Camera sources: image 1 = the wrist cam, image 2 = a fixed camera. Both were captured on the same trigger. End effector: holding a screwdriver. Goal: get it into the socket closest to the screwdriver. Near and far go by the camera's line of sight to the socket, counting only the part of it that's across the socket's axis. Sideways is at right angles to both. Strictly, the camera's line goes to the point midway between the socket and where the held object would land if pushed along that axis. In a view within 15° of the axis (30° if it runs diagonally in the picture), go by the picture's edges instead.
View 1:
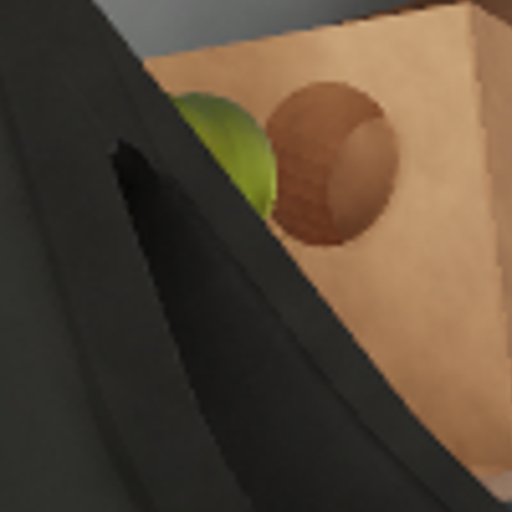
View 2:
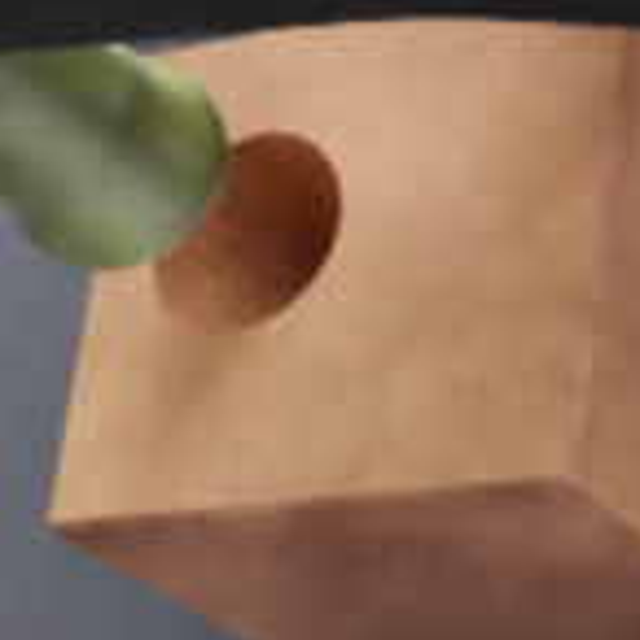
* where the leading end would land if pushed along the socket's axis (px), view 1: (289, 208)
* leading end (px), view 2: (147, 185)
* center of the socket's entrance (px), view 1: (324, 163)
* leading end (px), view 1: (216, 183)
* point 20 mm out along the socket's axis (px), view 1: (196, 112)
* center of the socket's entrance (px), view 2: (245, 235)
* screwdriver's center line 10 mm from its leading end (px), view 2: (22, 90)
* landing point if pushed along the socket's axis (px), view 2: (282, 283)

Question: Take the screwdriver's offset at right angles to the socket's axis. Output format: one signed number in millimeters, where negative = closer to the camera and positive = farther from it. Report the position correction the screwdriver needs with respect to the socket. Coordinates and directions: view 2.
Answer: 4.2

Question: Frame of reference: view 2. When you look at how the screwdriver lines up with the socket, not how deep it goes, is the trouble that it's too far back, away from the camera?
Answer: No
